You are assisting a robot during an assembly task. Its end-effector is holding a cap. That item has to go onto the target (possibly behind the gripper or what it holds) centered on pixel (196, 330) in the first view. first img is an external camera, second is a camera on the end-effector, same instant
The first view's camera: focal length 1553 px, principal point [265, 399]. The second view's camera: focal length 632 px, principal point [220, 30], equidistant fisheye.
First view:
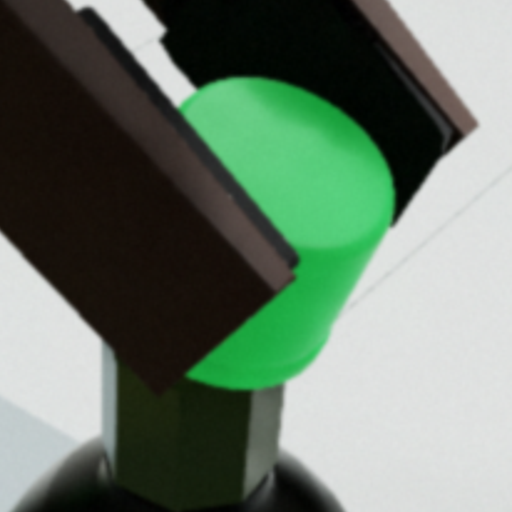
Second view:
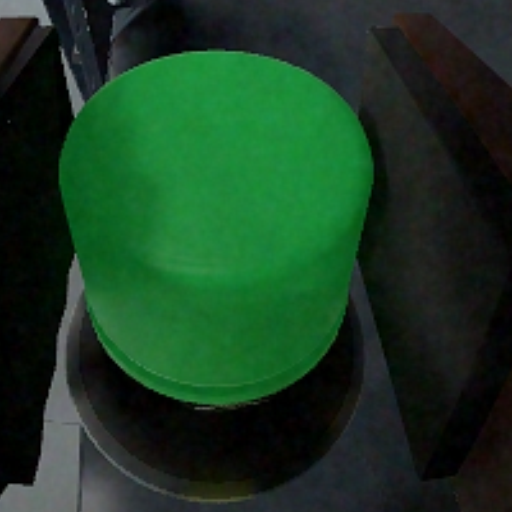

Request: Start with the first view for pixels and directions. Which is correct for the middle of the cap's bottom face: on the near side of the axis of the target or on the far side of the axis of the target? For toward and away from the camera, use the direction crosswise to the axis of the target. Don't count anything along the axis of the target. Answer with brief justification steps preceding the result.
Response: Leading end at [217, 294], target at [196, 330]
Gap along the axis ≈ 6.7 mm
Pushed straight on, it lands at [214, 335]
Its miss has a component of 3.1 px to the near side
Scale that way ≈ 4.83 px/mm
Offset = 3.1 / 4.83 = 0.6 mm
So: near side
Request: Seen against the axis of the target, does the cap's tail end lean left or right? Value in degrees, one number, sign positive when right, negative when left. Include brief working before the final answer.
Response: Leading end at [217, 294]
20 mm back along its center line: [272, 189]
If it were straight, that would be at [227, 162]
The difference has a component of 47.0 px right
At about 8.36 px/mm, that's 47.0 / 8.36 = 5.6 mm
Its tail end leans asin(5.6 / 20) = 16° that way, so its leading end points left
So: 16
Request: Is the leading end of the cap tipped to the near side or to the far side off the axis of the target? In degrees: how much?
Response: far side, 10°
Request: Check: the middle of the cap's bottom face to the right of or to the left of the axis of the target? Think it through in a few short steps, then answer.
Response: Leading end at [217, 294], target at [196, 330]
Gap along the axis ≈ 6.7 mm
Pushed straight on, it lands at [214, 335]
Its miss has a component of 18.0 px right
Scale that way ≈ 7.6 px/mm
Offset = 18.0 / 7.6 = 2.4 mm
So: right
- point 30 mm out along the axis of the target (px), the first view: [209, 134]
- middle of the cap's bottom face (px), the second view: [216, 287]
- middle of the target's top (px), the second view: [222, 315]
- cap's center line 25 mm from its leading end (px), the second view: [215, 142]
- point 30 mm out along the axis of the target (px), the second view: [231, 257]
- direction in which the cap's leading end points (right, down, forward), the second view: [0.00, 0.81, 0.59]
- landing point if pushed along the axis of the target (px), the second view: [216, 297]
